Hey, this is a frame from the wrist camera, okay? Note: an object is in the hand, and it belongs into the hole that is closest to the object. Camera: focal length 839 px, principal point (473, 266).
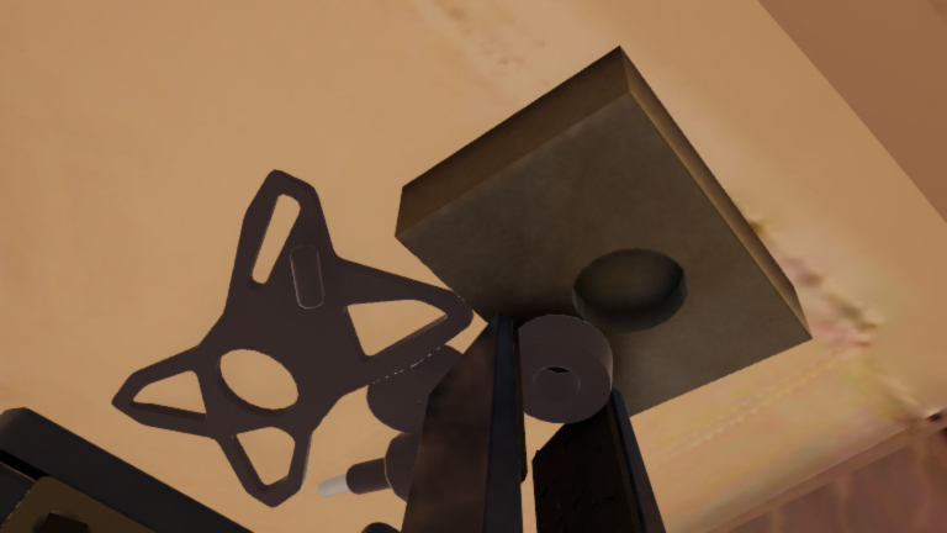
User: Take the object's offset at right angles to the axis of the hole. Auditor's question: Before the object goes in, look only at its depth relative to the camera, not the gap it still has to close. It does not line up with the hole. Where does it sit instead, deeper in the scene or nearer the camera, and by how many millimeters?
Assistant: Deeper in the scene, 13.6 mm

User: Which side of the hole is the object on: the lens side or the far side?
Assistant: the far side

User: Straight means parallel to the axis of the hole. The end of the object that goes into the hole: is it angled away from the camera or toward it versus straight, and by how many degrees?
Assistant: Away from the camera, 8°

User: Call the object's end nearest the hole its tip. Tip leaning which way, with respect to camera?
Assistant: Away from the camera.

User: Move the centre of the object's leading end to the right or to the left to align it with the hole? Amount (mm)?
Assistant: 16.2 mm right
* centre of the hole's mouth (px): (629, 292)
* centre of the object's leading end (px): (560, 354)
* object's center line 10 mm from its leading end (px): (556, 385)
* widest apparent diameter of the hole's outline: 117 px
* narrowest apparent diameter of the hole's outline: 83 px
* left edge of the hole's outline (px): (571, 298)
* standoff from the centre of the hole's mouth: 3.4 mm
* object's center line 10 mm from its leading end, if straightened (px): (562, 389)
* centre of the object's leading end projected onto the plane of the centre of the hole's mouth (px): (559, 343)
